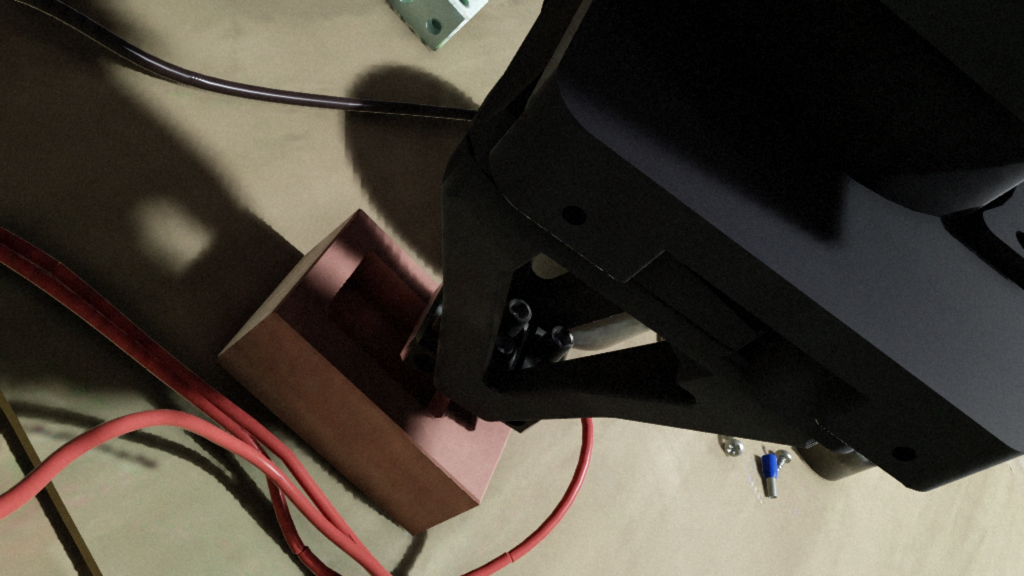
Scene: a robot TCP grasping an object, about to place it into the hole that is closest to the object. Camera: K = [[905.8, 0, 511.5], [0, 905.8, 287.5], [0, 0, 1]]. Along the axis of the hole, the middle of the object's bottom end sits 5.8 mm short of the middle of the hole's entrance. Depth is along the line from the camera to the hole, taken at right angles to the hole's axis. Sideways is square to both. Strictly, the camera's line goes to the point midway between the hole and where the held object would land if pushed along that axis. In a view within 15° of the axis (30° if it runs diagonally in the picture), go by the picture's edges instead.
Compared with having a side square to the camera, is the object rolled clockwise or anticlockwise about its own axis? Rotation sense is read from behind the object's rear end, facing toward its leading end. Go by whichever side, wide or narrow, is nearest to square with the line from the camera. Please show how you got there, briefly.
Across its leading end, its midline runs from (415, 324) to (536, 400)
Square to the camera, that would run from (425, 312) to (528, 414)
So it's rolled about 16° anticlockwise
Final answer: Anticlockwise
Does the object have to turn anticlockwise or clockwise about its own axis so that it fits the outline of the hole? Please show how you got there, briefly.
Across its leading end, its midline runs from (415, 324) to (536, 400)
Matched to the hole, that would run from (417, 321) to (534, 404)
So it's rolled about 4° anticlockwise
Final answer: Clockwise
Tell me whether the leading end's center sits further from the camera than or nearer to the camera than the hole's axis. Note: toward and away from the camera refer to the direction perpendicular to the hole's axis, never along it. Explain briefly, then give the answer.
Leading end at (476, 363), hole at (404, 333)
Gap along the axis ≈ 5.8 mm
Pushed straight in, it lands at (459, 373)
Its miss has a component of 25.0 px further from the camera
Scale that way ≈ 3.15 px/mm
Offset = 25.0 / 3.15 = 7.9 mm
Final answer: Further
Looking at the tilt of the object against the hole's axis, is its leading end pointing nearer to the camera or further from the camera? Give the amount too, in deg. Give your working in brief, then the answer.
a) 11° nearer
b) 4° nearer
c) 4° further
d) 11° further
Leading end at (476, 363)
10 mm back along its center line: (497, 341)
If it were straight, that would be at (507, 344)
The difference has a component of 5.8 px nearer to the camera
At about 2.99 px/mm, that's 5.8 / 2.99 = 1.9 mm
Its rear end leans asin(1.9 / 10) = 11° that way, so its leading end points further from the camera
Final answer: d
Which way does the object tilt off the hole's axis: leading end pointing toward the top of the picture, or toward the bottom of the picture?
Down
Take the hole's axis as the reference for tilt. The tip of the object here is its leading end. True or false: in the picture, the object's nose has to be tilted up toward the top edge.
True
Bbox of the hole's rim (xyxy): [322, 249, 475, 421]
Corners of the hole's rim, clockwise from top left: (370, 249), (475, 352), (439, 421), (322, 311)
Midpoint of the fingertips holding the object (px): (481, 358)
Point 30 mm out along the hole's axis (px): (497, 269)
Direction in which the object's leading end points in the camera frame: [-0.47, 0.51, 0.72]
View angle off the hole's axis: 47°
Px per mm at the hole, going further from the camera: 3.3
